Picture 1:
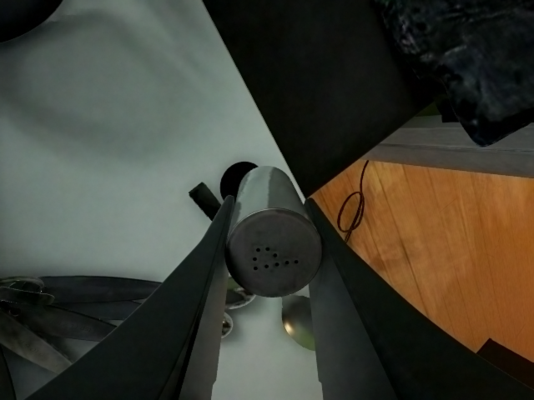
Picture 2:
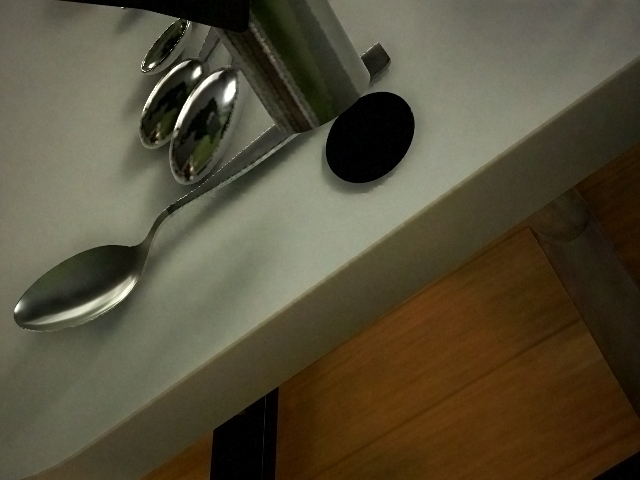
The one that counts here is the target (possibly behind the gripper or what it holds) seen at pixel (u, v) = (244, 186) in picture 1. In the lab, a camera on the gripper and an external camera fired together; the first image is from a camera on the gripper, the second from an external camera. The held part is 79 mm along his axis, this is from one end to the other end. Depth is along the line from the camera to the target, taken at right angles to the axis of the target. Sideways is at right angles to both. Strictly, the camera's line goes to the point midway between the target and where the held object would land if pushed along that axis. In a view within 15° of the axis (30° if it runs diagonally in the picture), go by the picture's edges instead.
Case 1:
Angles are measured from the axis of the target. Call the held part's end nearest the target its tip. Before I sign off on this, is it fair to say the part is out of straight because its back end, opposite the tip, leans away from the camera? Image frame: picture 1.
No

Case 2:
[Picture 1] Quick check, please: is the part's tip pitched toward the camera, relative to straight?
No

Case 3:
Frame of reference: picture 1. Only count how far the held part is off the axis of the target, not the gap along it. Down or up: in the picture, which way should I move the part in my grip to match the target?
down

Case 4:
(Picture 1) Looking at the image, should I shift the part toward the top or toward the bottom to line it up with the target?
Shift it toward the bottom of the image.

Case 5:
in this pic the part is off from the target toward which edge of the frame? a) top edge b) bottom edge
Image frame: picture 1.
a

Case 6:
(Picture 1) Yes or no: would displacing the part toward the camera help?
Yes

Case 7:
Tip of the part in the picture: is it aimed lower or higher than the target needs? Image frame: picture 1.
higher

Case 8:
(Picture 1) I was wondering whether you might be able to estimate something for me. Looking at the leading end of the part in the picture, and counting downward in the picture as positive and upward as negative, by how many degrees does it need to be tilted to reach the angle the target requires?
+13°

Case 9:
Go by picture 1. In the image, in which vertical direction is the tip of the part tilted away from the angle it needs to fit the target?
Up
